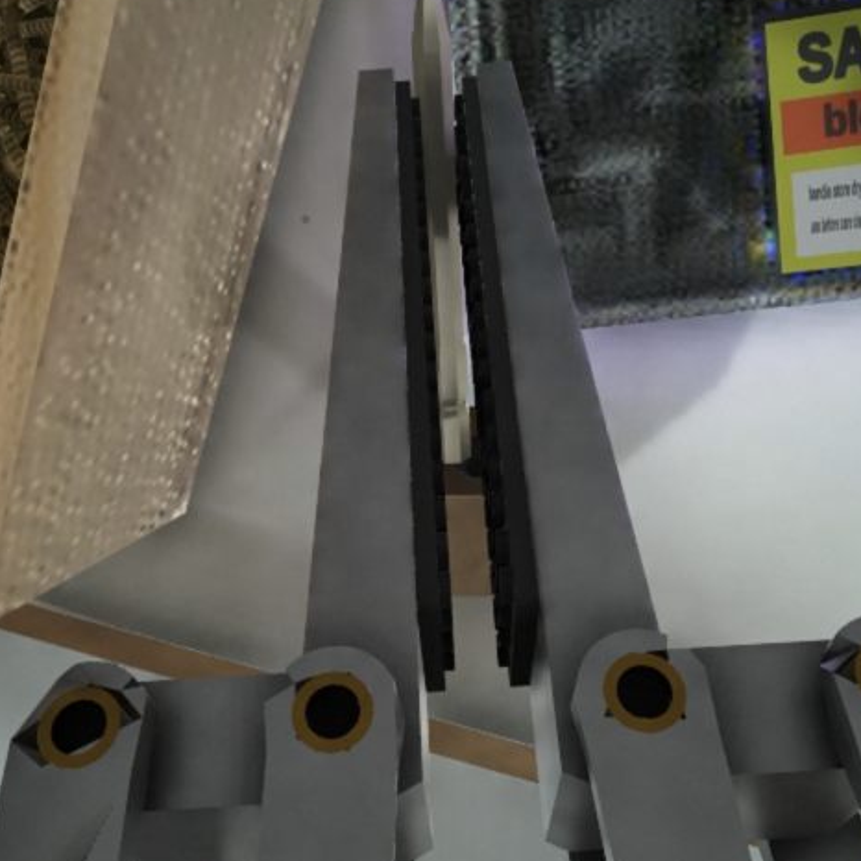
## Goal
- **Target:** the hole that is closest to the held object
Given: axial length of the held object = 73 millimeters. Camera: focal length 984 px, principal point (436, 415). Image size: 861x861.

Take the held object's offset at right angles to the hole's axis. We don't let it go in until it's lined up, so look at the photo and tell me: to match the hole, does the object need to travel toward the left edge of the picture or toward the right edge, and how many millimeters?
Toward the right edge, 4.9 mm
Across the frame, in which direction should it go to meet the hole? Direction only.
right
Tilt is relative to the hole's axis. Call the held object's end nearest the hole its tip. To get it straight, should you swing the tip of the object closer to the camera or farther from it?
farther
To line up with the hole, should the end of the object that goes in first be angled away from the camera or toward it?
away
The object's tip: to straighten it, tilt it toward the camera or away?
Away, by 14°.
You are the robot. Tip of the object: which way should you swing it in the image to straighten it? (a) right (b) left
b
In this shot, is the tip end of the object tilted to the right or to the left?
It's tilted to the right.
